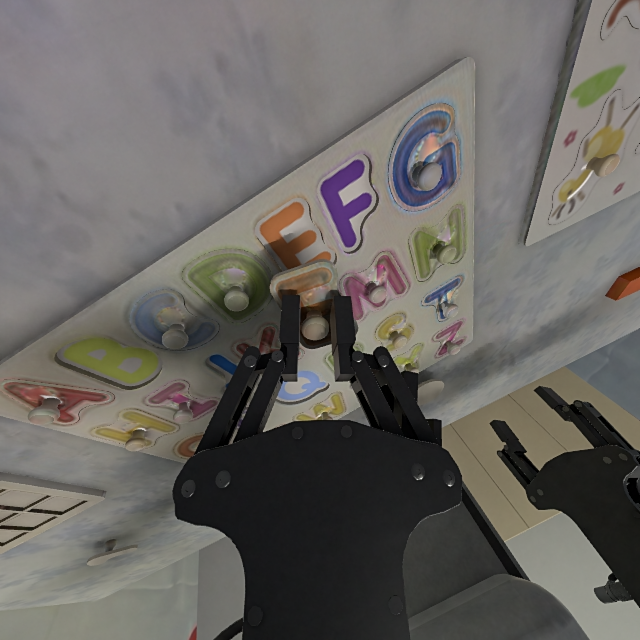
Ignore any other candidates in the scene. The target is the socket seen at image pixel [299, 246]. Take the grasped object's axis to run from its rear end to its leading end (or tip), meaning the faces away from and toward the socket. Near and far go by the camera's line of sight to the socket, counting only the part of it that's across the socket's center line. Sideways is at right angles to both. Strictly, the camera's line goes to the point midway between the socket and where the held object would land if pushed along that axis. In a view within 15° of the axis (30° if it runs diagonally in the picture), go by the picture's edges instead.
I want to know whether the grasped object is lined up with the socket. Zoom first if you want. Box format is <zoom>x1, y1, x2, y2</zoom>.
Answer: <zoom>180, 110, 420, 350</zoom>
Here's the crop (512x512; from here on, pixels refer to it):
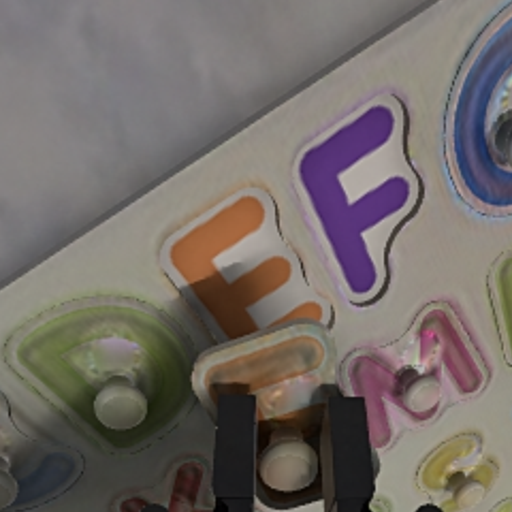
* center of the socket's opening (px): x=255, y=292
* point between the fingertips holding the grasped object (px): x=289, y=420
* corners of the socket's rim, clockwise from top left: x=146, y=252, x=259, y=170, x=343, y=324, x=251, y=386
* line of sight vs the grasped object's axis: 34°
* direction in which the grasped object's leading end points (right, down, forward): [-0.06, -0.60, 0.80]
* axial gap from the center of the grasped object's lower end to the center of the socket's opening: 35.6 mm
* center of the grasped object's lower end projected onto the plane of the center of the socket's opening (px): x=251, y=345

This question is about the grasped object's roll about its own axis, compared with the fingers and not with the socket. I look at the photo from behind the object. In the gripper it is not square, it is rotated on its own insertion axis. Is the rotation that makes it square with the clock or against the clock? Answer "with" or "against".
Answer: with

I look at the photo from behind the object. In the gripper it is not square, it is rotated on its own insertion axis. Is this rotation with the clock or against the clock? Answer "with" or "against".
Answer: against

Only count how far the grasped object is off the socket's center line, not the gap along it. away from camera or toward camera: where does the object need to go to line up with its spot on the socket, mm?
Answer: toward camera, 13.0 mm

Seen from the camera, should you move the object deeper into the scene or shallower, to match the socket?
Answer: Shallower

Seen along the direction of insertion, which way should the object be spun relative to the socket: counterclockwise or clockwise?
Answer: It should be spun counterclockwise.

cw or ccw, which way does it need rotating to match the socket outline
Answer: ccw

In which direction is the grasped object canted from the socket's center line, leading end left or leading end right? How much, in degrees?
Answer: right, 12°

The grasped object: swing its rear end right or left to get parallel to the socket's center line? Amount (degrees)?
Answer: right, 12°

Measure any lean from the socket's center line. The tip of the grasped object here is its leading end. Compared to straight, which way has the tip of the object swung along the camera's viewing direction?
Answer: Away from the camera

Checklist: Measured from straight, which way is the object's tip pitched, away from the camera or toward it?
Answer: The tip is pitched 9° away from the camera.
